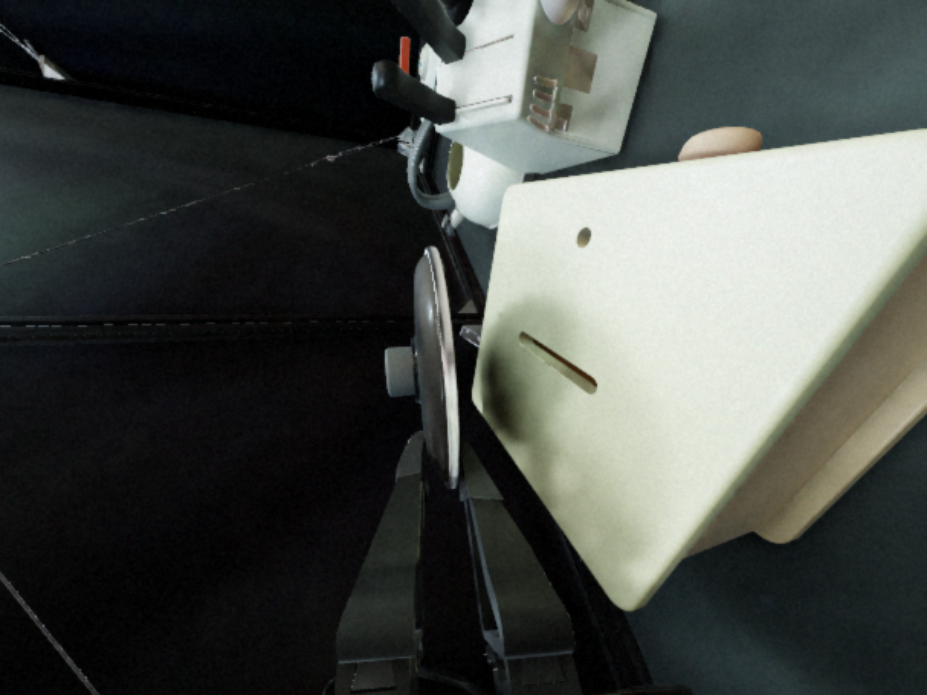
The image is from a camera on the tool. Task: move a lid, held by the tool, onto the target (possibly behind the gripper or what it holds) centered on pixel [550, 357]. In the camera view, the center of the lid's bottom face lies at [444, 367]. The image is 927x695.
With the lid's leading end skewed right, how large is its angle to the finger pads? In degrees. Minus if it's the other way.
+89
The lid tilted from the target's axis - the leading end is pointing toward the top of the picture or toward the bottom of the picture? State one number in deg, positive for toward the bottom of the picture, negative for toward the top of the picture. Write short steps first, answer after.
Leading end at [444, 367]
30 mm back along its center line: [388, 371]
If it were straight, that would be at [388, 371]
The difference has a component of 0.8 px toward the bottom of the picture
At about 1.92 px/mm, that's 0.8 / 1.92 = 0.4 mm
Its tail end leans asin(0.4 / 30) = 1° that way, so its leading end points toward the top of the picture
Answer: -1
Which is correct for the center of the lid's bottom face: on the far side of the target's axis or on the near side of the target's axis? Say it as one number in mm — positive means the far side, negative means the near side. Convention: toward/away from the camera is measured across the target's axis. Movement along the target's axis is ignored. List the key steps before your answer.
Leading end at [444, 367], target at [550, 357]
Gap along the axis ≈ 43.3 mm
Pushed straight on, it lands at [514, 362]
Its miss has a component of 36.3 px to the far side
Scale that way ≈ 1.13 px/mm
Offset = 36.3 / 1.13 = 32.1 mm
Answer: +32.1
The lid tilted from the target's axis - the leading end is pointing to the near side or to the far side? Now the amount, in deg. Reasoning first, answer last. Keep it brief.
If it were straight, the lid would be seen about 72° from end-on
It's seen about 85° from end-on
Its tail end leans 85 - 72 = 13° to the far side, so its leading end points to the near side
Answer: near side, 13°
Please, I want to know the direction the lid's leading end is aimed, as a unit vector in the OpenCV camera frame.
[0.99, -0.08, 0.07]
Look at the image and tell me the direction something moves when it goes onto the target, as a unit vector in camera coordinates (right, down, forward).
[0.95, -0.07, 0.30]
